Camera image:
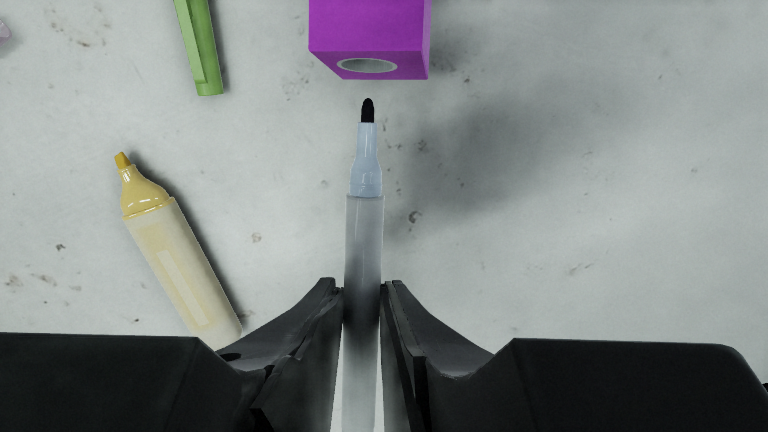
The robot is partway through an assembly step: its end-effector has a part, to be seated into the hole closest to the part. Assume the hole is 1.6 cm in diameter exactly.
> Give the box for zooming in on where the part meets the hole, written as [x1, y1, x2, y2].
[270, 40, 470, 240]
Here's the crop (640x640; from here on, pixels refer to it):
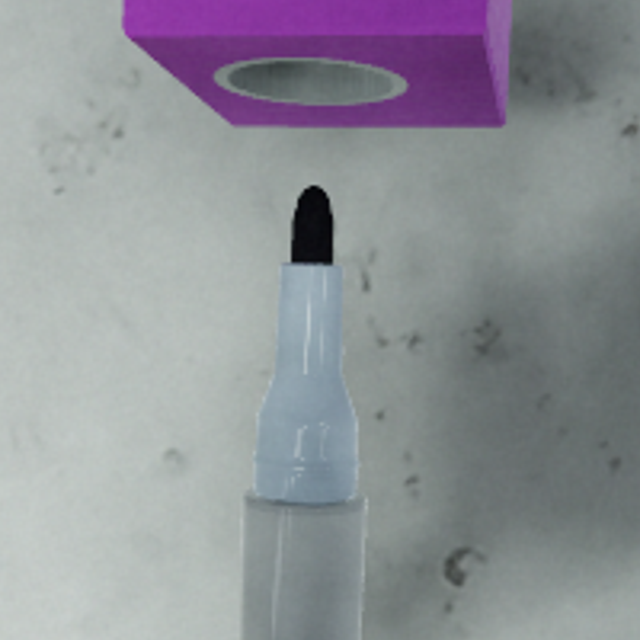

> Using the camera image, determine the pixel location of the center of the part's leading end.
(314, 185)

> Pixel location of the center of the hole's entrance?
(310, 82)

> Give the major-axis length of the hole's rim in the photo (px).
167 px

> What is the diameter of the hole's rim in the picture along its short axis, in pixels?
40 px

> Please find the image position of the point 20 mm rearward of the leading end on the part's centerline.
(307, 388)

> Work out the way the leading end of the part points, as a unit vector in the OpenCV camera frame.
[0.04, -0.97, -0.24]

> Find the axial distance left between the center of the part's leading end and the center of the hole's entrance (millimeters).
9.2 mm

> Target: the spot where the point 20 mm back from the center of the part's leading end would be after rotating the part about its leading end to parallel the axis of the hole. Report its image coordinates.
(308, 389)

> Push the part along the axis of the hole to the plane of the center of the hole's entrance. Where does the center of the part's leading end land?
(317, 89)

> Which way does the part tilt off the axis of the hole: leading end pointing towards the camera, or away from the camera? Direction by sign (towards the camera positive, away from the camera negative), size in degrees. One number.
6.6
